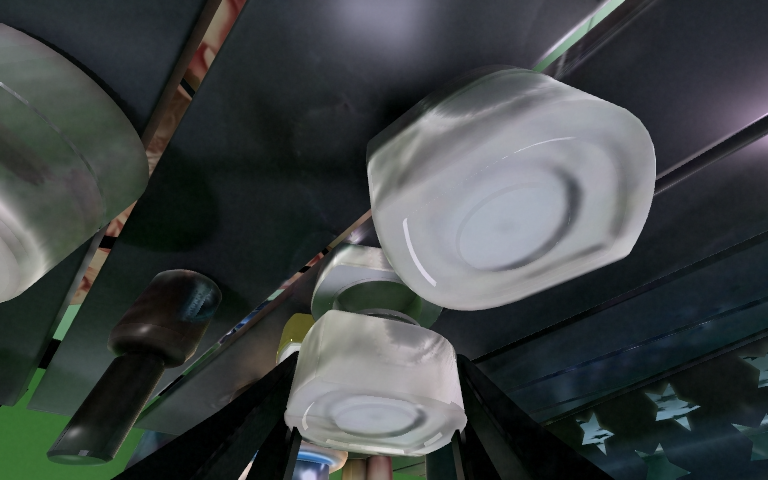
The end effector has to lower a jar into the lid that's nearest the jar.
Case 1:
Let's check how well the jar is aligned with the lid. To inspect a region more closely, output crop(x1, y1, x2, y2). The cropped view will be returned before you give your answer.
crop(230, 210, 500, 480)
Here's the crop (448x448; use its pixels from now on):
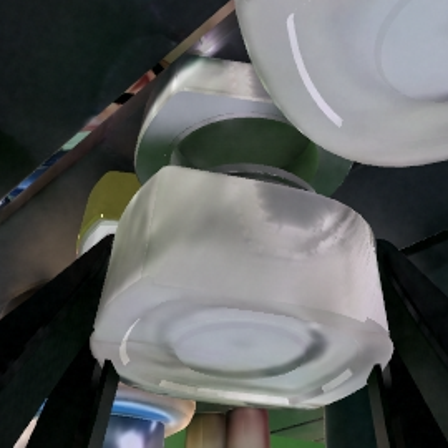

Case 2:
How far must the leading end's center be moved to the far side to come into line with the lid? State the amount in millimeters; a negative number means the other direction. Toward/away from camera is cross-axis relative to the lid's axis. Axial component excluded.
-0.1

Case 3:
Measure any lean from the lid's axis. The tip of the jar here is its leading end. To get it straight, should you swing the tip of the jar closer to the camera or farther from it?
closer

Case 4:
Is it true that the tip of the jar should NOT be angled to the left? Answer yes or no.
no

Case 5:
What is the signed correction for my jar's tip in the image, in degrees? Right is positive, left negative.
-4°
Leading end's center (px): (245, 213)
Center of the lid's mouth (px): (245, 167)
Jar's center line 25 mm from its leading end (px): (241, 331)
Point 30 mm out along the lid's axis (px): (250, 292)
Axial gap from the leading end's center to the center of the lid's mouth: 12.6 mm
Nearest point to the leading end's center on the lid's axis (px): (247, 213)
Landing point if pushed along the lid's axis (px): (243, 168)
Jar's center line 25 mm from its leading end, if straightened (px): (250, 334)
